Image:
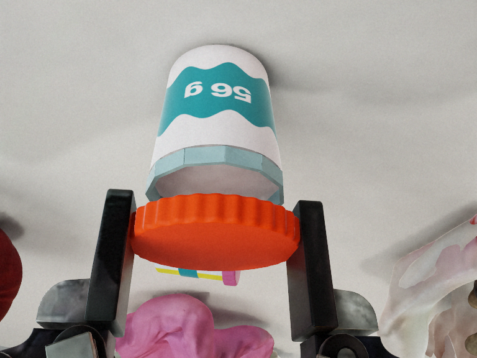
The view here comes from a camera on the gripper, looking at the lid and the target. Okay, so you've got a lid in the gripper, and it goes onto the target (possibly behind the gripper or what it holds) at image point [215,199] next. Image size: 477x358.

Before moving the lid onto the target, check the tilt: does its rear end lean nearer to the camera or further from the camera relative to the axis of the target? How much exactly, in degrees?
4.7° further
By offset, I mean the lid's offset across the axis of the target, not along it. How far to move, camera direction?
5.3 mm away from the camera.
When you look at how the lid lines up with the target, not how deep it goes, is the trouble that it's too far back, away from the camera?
No
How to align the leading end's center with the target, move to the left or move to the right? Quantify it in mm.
0.0 mm
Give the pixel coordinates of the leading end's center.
(215, 226)
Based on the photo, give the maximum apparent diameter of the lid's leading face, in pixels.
172
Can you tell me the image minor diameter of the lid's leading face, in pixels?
58
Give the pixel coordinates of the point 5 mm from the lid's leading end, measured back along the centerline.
(214, 241)
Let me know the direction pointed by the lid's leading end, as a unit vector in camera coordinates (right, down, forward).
[0.01, -0.90, 0.43]
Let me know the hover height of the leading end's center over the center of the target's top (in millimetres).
12.1
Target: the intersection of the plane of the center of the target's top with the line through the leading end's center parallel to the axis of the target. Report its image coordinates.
(216, 191)
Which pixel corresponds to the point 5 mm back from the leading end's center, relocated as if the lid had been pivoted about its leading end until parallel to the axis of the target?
(214, 241)
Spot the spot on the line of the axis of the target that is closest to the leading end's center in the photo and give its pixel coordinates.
(215, 232)
